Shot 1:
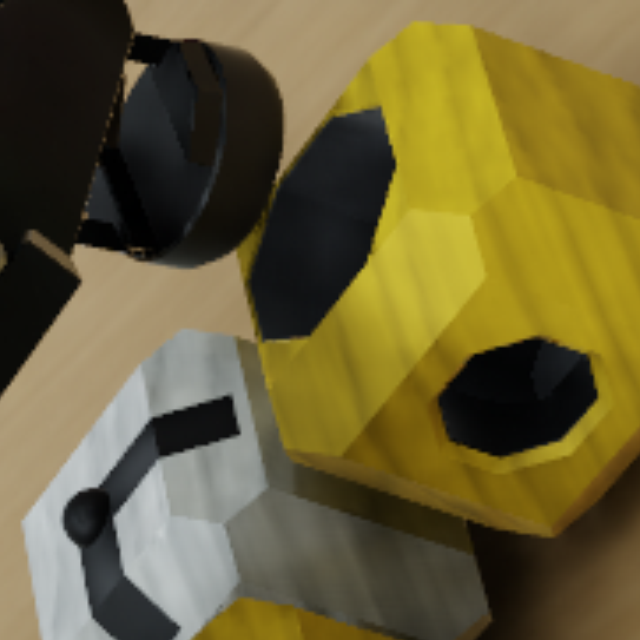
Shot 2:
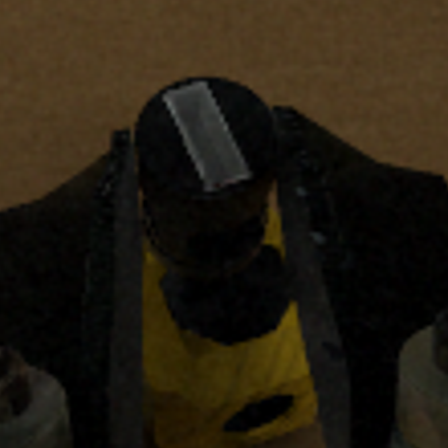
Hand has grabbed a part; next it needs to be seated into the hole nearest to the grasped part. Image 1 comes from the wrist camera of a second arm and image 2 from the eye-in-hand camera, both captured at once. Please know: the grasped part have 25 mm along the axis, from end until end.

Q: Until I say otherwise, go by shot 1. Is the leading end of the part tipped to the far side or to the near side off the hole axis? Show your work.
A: If it were straight, the part would be seen about 65° from end-on
It's seen about 61° from end-on
Its rear end leans 65 - 61 = 4° to the near side, so its leading end points to the far side
Final answer: Far side
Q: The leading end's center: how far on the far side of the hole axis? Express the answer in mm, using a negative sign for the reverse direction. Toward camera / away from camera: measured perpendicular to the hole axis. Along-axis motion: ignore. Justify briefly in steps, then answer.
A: Shot 1: leading end at (230, 162), hole at (318, 223)
Shot 2: leading end at (204, 229), hole at (228, 285)
Let g be the gap along the axis, d the offset away from shot 1's camera, and s the offset downward in shot 1
s ≈ -2.1 mm
In shot 1 it looks 7.8 mm out along the axis: 0.9 g + 0.44 d = 7.8
In shot 2 it looks -4.0 mm across the axis (right is positive): -0.84 d - 0.55 s = -4.0
Solving: g = 5.7 mm, d = 6.1 mm
Final answer: 6.1
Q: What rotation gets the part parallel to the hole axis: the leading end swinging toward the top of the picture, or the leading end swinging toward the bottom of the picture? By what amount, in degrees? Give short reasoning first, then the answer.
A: Leading end at (230, 162)
10 mm back along its center line: (114, 141)
If it were straight, that would be at (115, 122)
The difference has a component of 17.7 px toward the bottom of the picture
At about 13.69 px/mm, that's 17.7 / 13.69 = 1.3 mm
Its rear end leans asin(1.3 / 10) = 7° that way, so its leading end points toward the top of the picture
Final answer: 7° down
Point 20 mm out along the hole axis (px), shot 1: (84, 143)
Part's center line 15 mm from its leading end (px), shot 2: (205, 176)
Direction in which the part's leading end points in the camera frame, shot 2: [0.06, 0.50, 0.86]
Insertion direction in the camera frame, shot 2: [0.04, 0.63, 0.78]
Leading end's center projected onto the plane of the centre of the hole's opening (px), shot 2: (203, 252)
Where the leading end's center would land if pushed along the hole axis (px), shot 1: (296, 185)
